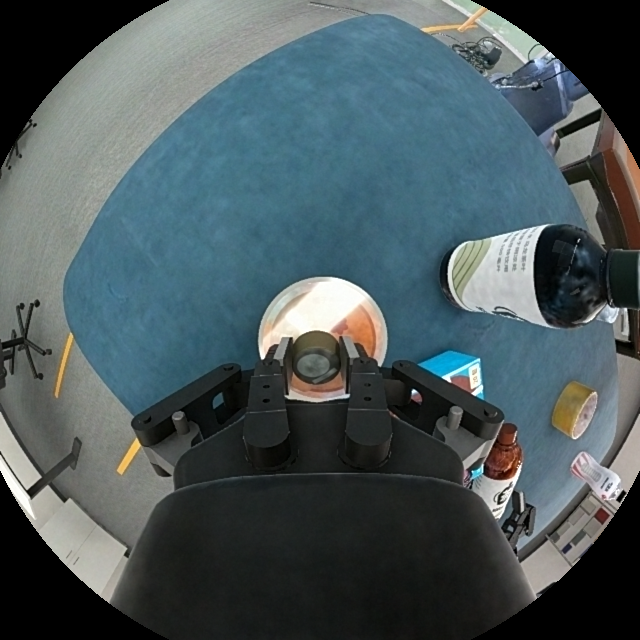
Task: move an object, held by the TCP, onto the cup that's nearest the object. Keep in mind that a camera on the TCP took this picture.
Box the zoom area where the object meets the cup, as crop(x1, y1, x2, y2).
crop(230, 190, 480, 440)
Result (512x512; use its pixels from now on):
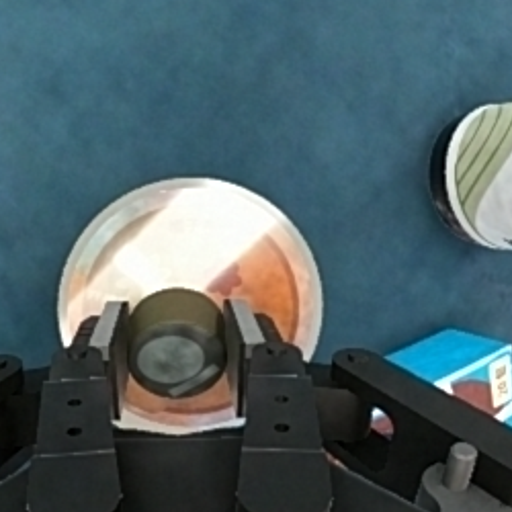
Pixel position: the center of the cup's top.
[189, 319]
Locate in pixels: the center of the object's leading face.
[176, 328]
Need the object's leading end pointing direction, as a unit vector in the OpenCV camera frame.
[-0.03, -0.48, 0.88]
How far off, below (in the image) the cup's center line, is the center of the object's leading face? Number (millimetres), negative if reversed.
-0.1
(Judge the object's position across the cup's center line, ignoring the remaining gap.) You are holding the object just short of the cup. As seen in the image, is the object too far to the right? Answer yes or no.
No
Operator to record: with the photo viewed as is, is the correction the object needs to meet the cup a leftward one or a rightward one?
Rightward
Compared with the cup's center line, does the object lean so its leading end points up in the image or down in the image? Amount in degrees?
Up, 20°
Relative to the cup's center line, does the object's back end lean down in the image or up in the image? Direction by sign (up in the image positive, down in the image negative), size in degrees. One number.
-20
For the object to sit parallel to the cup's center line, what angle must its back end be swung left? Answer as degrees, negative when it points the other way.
0
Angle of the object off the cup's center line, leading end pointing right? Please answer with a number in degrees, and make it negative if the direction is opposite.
0
